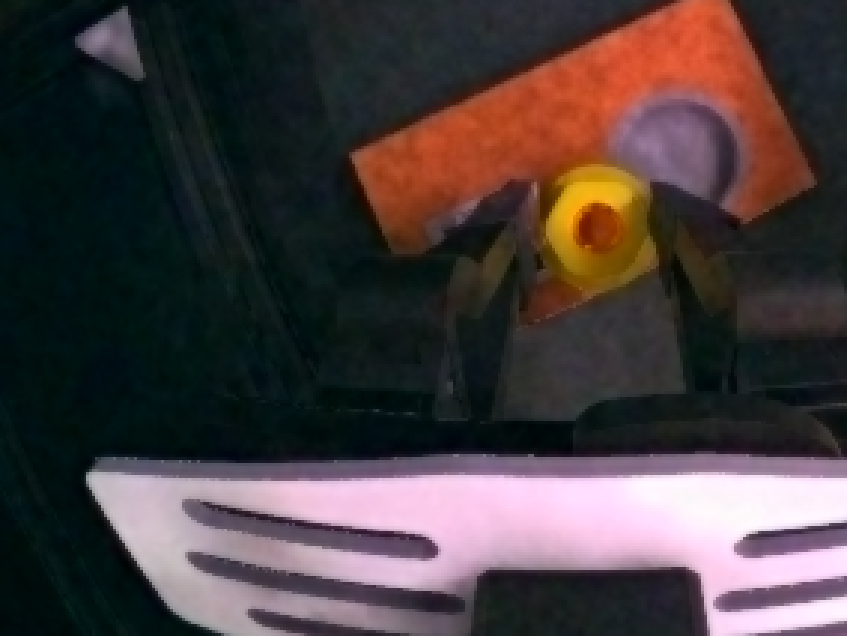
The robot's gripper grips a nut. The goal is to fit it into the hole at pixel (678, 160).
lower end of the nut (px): [596, 227]
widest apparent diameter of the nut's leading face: 126 px
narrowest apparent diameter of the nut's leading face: 123 px
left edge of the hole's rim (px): [616, 160]
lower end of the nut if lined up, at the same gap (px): [688, 161]
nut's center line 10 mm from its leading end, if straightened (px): [597, 231]
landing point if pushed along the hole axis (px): [596, 219]
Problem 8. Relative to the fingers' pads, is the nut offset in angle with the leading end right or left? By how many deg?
0°
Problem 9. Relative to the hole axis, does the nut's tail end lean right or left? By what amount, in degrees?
0°
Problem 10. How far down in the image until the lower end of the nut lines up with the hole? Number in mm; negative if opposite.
-18.3
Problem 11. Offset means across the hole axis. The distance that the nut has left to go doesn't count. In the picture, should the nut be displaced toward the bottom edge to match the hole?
No
